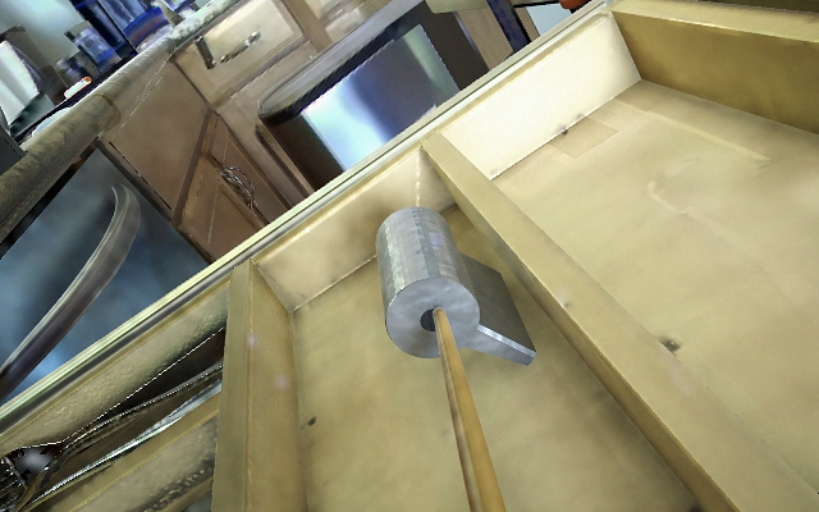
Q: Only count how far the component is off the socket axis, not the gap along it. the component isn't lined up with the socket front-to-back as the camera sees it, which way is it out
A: forward, toward the camera

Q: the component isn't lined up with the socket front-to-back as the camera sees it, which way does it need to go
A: back, away from the camera

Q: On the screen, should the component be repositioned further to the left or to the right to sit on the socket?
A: It should be repositioned further to the left.
